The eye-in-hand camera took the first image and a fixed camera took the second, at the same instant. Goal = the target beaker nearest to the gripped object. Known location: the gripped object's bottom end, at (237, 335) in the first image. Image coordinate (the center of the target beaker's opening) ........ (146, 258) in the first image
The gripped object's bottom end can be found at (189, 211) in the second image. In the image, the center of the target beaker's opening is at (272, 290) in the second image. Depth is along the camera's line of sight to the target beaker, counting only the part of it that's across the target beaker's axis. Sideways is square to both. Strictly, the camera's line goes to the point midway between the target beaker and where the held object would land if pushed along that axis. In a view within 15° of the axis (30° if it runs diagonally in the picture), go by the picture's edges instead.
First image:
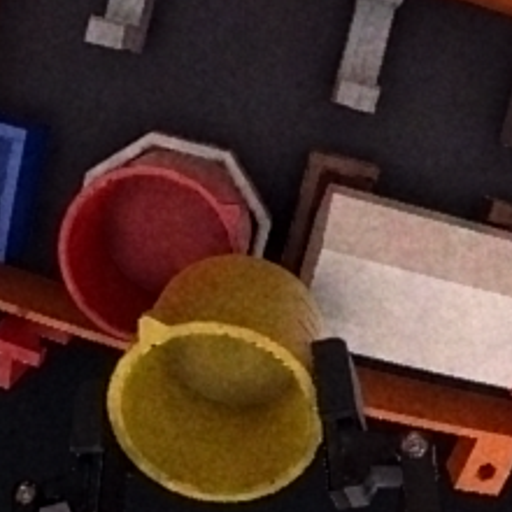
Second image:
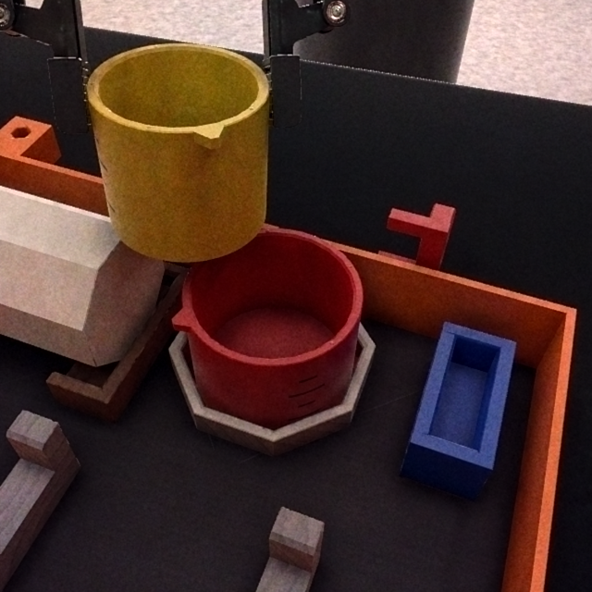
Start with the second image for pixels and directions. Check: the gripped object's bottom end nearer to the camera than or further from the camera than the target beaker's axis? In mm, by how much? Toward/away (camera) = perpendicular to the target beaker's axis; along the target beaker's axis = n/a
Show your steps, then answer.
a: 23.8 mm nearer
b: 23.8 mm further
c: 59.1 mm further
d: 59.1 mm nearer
The second image: leading end at (189, 211), target beaker at (272, 290)
The first image: leading end at (237, 335), target beaker at (146, 258)
Let g be the gap along the axis, d the offset away from the second image's camera, and s the offset to the right in the second image
s ≈ -23.9 mm
In the second image it looks 25.1 mm out along the axis: 0.65 g + 0.75 d + 0.07 s = 25.1
In the first image it looks 33.1 mm across the axis (right is positive): 0.81 d - 0.58 s = 33.1
Solving: g = 13.8 mm, d = 23.8 mm
So: b

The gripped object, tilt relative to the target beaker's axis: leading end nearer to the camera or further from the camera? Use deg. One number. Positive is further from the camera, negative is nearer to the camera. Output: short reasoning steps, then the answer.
Leading end at (189, 211)
30 mm back along its center line: (182, 126)
If it were straight, that would be at (177, 130)
The difference has a component of 3.9 px further from the camera
At about 2.12 px/mm, that's 3.9 / 2.12 = 1.8 mm
Its back end leans asin(1.8 / 30) = 3° that way, so its leading end points nearer to the camera
So: -3

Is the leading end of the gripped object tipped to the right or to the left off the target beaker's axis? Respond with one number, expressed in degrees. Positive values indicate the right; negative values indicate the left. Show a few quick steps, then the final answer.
Leading end at (189, 211)
30 mm back along its center line: (182, 126)
If it were straight, that would be at (177, 130)
The difference has a component of 5.1 px to the right
At about 3.62 px/mm, that's 5.1 / 3.62 = 1.4 mm
Its back end leans asin(1.4 / 30) = 3° that way, so its leading end points to the left
So: -3
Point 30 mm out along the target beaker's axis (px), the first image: (119, 289)
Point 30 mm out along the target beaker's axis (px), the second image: (272, 218)
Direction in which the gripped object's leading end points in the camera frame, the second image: [-0.06, 0.70, 0.72]
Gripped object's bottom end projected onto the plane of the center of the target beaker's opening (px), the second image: (193, 242)
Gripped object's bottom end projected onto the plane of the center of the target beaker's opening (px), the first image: (242, 317)

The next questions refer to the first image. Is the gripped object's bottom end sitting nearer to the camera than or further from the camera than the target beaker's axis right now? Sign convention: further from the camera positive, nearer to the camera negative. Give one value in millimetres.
2.8

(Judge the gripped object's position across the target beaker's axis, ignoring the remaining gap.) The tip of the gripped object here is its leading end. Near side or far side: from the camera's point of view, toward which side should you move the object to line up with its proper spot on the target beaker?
Near side

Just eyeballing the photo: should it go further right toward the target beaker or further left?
It should go further left.

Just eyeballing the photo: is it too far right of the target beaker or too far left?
It's too far right.
